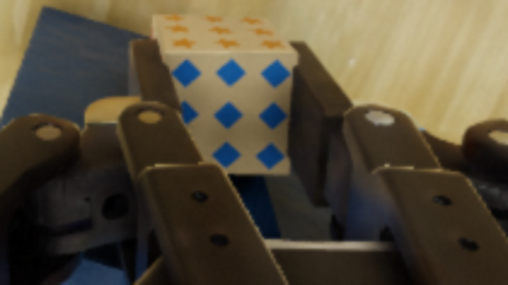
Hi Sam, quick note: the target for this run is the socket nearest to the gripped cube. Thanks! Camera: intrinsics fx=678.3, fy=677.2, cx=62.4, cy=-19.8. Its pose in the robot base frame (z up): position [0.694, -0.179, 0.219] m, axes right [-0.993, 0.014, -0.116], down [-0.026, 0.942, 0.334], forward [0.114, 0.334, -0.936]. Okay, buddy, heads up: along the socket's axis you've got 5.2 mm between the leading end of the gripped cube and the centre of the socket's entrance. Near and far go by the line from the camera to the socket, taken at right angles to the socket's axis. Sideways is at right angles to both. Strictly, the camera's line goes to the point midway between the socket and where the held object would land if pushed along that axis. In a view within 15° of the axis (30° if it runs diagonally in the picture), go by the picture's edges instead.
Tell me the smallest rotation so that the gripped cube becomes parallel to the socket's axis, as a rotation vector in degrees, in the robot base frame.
[-7, 2, -15]

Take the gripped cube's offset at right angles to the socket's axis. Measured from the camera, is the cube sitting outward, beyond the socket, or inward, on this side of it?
Outward

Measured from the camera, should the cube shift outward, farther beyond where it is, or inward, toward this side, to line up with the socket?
Inward

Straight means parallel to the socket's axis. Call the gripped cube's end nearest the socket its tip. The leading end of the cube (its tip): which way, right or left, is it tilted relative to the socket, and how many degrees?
Right, 16°

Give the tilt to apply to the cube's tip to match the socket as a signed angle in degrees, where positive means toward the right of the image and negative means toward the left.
-16°

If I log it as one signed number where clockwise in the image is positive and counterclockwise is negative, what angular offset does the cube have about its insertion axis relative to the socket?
-4°

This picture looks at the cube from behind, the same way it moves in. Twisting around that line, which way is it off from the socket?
Counterclockwise.

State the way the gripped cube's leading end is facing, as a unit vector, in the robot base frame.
[0.03, 0.99, 0.13]

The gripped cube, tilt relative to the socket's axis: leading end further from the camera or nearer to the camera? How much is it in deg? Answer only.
Nearer, 3 degrees

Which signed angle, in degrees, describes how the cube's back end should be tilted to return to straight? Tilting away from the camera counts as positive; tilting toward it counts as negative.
-3°

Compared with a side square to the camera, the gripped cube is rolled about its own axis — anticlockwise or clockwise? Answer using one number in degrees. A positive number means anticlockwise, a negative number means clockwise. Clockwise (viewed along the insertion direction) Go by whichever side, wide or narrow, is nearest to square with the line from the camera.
12

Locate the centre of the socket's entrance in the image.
(206, 179)

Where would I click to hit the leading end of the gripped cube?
(212, 148)

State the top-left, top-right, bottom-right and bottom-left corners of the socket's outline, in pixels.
(142, 125), (260, 160), (283, 245), (142, 202)

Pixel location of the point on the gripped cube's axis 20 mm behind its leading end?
(218, 72)

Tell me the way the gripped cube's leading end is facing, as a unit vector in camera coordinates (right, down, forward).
[-0.03, 0.98, 0.22]

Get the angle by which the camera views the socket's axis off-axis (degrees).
58 degrees

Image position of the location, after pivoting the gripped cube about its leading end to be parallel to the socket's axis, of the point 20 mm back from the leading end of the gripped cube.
(240, 80)

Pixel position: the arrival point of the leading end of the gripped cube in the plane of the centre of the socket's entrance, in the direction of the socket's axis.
(205, 164)
